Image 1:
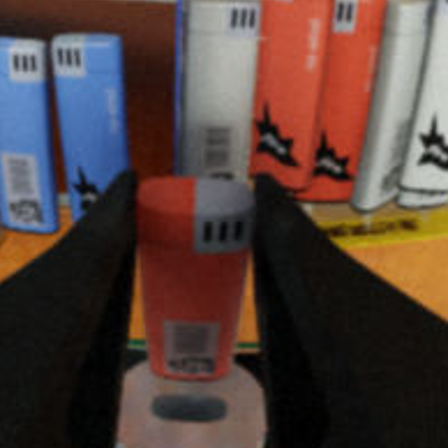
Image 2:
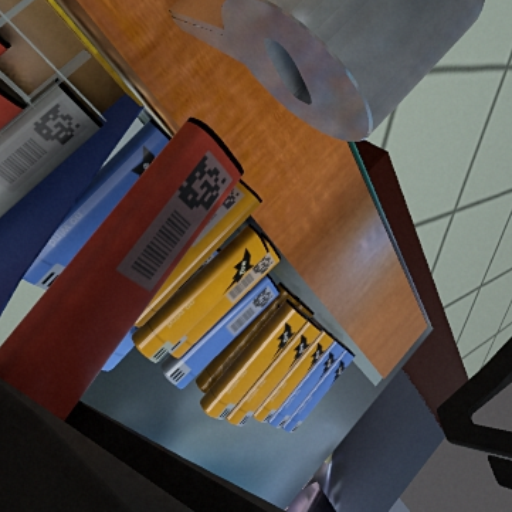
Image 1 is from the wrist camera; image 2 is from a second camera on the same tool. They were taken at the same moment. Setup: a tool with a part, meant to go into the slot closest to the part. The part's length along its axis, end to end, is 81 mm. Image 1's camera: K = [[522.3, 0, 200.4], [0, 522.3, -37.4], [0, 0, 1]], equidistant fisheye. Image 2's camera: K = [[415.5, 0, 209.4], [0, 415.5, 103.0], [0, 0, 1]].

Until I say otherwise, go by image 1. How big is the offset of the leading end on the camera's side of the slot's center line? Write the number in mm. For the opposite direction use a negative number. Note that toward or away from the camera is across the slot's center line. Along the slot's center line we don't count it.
1.0

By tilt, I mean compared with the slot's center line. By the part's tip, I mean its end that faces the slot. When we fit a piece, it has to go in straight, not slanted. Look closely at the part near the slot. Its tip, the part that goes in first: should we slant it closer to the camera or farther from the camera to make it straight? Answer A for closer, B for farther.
A

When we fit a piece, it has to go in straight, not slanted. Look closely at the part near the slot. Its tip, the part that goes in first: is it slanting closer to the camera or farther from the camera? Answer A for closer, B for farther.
B
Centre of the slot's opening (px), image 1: [189, 408]
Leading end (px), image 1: [190, 365]
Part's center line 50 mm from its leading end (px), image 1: [192, 280]
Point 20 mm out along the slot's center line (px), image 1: [190, 378]
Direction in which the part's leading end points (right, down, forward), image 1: [-0.03, 0.94, 0.35]
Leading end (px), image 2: [218, 145]
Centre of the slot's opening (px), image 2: [288, 72]
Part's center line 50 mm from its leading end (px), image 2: [90, 311]
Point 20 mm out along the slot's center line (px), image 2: [238, 121]
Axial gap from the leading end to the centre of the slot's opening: 28.8 mm
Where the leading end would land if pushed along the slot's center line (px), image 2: [290, 74]
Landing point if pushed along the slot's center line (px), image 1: [188, 410]

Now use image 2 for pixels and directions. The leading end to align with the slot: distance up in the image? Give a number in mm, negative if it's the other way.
0.8

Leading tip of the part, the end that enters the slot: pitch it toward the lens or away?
Toward the lens

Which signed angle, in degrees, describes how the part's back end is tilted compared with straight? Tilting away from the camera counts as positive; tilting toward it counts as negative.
-7.8°
